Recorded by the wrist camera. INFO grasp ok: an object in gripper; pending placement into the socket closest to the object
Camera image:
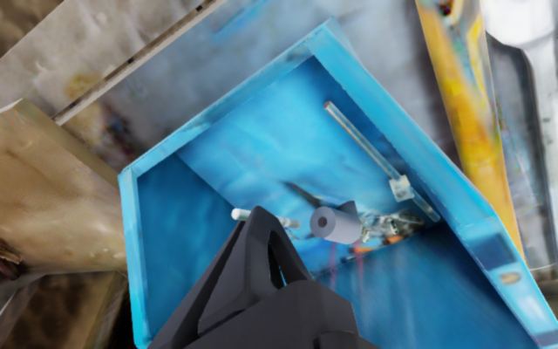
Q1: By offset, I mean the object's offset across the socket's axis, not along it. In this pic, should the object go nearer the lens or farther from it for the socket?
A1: Nearer

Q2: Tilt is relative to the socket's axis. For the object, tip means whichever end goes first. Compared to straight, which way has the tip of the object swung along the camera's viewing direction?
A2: Away from the camera

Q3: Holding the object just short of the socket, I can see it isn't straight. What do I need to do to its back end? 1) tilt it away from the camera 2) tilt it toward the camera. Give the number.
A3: 1

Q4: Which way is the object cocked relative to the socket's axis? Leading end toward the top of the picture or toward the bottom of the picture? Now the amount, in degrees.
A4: 3° up

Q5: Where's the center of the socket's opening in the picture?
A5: (322, 222)

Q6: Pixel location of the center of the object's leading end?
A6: (297, 224)

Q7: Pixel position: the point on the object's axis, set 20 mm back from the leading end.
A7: (273, 220)

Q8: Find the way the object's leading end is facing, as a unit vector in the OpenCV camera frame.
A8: [0.63, 0.20, 0.75]

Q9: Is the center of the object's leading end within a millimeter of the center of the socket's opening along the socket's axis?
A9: No

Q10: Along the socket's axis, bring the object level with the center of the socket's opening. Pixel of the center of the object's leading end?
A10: (317, 229)
